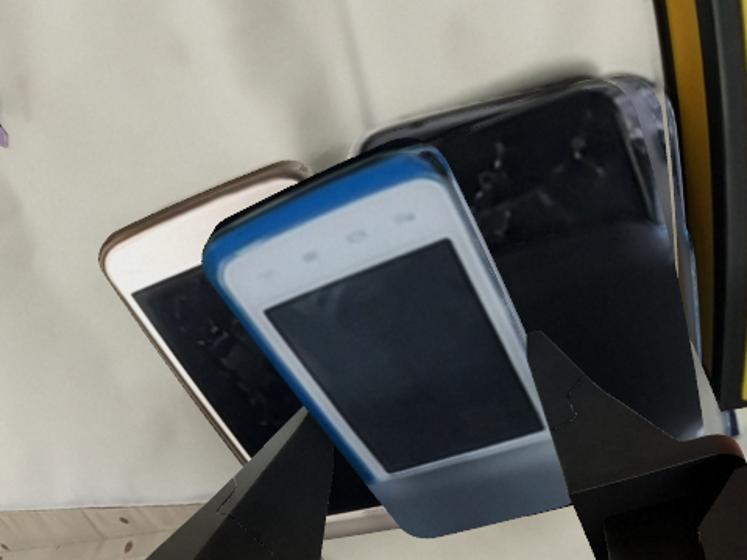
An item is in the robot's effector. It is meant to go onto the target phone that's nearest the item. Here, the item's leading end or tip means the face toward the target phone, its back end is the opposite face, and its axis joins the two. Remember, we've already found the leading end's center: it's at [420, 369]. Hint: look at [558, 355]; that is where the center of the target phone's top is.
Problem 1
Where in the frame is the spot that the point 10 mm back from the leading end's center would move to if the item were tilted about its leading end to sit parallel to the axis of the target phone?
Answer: [418, 393]
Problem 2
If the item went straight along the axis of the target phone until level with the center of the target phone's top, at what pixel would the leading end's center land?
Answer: [420, 355]
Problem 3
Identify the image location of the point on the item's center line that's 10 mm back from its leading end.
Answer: [419, 394]
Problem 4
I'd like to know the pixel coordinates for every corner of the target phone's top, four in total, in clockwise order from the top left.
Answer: [318, 190], [627, 76], [710, 471], [506, 523]
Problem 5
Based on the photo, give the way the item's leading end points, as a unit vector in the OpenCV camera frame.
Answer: [0.06, -0.69, 0.72]
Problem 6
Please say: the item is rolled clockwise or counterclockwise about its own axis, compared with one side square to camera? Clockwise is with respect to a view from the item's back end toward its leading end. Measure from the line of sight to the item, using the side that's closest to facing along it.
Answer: Counterclockwise
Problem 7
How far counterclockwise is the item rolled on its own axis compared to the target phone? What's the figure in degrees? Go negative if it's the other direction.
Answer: 1
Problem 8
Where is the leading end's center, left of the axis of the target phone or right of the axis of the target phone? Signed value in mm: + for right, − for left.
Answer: -38.6
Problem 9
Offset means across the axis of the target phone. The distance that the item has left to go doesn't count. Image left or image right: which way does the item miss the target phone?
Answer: Image left
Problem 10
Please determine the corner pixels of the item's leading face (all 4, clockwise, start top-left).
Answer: [198, 230], [428, 122], [585, 475], [413, 520]
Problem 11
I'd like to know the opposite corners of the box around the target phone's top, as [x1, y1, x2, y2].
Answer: [318, 76, 710, 523]
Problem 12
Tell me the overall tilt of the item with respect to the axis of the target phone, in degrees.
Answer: 1°
